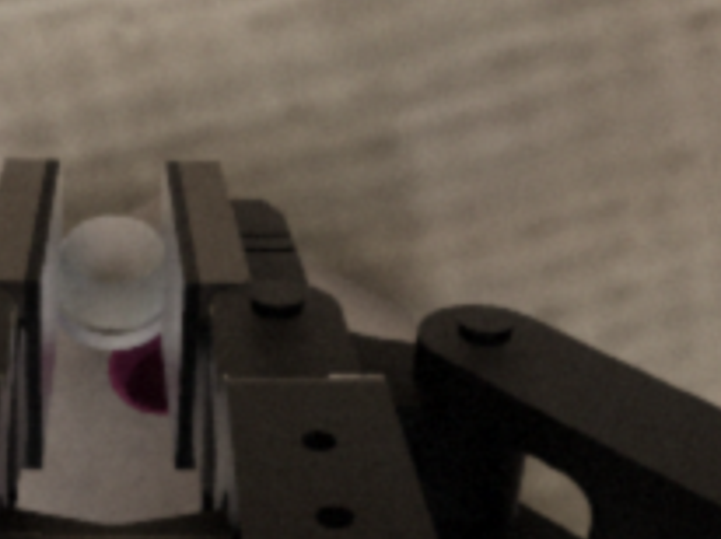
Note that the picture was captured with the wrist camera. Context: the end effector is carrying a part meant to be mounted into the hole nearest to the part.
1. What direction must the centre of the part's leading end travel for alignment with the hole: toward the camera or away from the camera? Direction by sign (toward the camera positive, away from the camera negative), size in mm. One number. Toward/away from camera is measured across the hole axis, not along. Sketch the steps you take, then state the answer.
Leading end at (111, 309), hole at (170, 361)
Gap along the axis ≈ 17.7 mm
Pushed straight in, it lands at (143, 381)
Its miss has a component of 7.9 px toward the camera
Scale that way ≈ 6.08 px/mm
Offset = 7.9 / 6.08 = 1.3 mm
=> -1.3

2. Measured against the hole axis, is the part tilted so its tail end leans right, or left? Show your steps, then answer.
Leading end at (111, 309)
10 mm back along its center line: (113, 251)
If it were straight, that would be at (91, 263)
The difference has a component of 24.3 px right
At about 8.43 px/mm, that's 24.3 / 8.43 = 2.9 mm
Its tail end leans asin(2.9 / 10) = 17° that way, so its leading end points left
=> right

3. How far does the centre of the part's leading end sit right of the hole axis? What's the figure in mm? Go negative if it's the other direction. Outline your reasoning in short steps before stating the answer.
Leading end at (111, 309), hole at (170, 361)
Gap along the axis ≈ 17.7 mm
Pushed straight in, it lands at (143, 381)
Its miss has a component of 32.2 px left
Scale that way ≈ 7.44 px/mm
Offset = 32.2 / 7.44 = 4.3 mm
=> -4.3

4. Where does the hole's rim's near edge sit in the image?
(189, 404)

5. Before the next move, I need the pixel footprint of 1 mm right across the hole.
7.4
